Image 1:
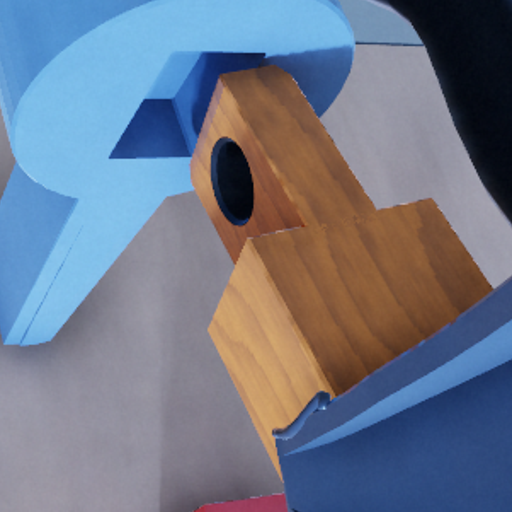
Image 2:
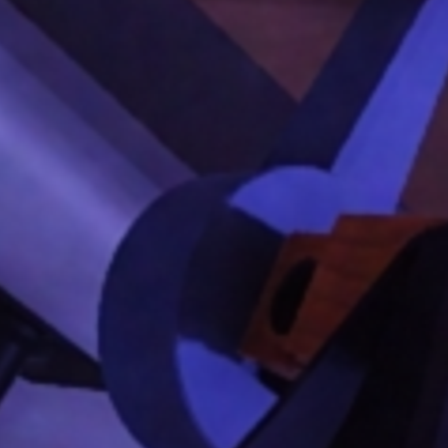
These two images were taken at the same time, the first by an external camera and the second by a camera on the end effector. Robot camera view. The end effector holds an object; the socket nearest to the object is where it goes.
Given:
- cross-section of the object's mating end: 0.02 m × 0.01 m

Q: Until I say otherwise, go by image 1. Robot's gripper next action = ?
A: Swing the object's back end 8° left and 4° farther from the camera, pivoting on its leading end. Twist it 9° clockwise, as seen from its back end. Move the object 0.6 cm left and 0.3 cm closer to the camera. Then guide it straight in.
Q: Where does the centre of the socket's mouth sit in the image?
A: (184, 108)
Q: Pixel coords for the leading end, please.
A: (230, 115)
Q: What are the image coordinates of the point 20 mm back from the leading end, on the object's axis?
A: (294, 227)
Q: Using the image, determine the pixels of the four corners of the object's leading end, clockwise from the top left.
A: (217, 71), (278, 60), (242, 155), (185, 166)
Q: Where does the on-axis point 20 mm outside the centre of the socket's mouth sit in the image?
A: (228, 232)
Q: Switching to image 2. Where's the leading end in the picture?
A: (282, 303)
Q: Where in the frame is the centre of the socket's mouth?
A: (303, 320)
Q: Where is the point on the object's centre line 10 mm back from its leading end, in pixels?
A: (317, 308)
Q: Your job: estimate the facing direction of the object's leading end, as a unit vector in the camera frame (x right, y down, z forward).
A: [-0.59, 0.15, 0.79]
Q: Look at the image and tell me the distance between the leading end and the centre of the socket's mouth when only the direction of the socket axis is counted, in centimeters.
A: 0.2
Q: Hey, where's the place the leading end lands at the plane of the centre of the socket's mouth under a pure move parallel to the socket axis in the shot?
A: (275, 303)
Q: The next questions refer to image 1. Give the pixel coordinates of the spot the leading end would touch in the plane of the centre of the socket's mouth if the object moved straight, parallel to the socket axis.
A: (226, 104)
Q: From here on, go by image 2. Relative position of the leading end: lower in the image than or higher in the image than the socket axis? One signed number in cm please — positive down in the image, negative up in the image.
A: -0.3
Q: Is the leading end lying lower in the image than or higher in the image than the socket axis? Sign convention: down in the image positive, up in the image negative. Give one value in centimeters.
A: -0.3
